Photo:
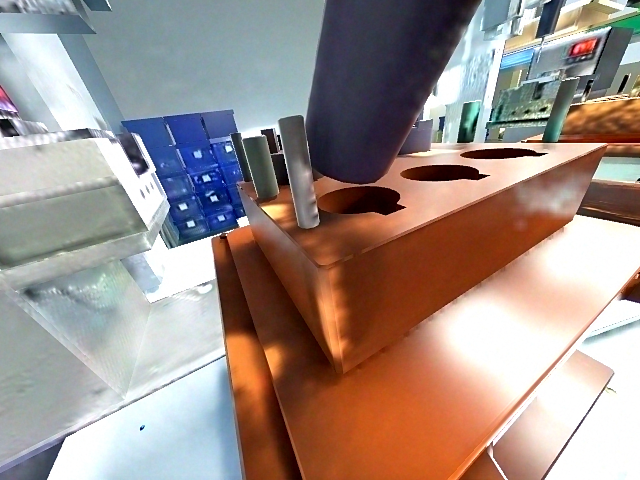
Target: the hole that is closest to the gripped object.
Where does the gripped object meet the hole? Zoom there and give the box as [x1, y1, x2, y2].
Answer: [180, 0, 500, 320]
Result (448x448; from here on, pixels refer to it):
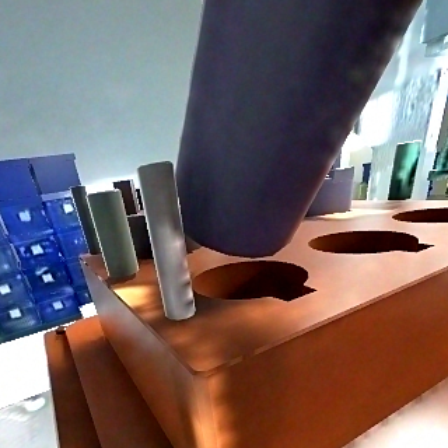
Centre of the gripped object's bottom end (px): [228, 222]
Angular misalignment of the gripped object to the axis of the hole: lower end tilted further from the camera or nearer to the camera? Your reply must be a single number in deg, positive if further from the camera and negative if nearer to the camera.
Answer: 20
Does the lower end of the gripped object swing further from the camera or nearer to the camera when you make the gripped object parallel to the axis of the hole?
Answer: Nearer
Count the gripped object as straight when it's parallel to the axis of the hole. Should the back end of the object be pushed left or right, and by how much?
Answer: Left, 23°
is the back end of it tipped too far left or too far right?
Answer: right
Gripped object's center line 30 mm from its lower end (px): [287, 53]
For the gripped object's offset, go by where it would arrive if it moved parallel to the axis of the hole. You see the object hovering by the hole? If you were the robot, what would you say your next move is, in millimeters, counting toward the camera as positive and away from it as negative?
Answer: +3.0 mm
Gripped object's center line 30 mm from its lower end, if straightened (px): [215, 55]
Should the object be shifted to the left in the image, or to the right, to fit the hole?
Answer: It should be shifted to the right.
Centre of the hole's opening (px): [252, 278]
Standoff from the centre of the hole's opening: 13.2 mm
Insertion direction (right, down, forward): [0.14, 0.87, 0.48]
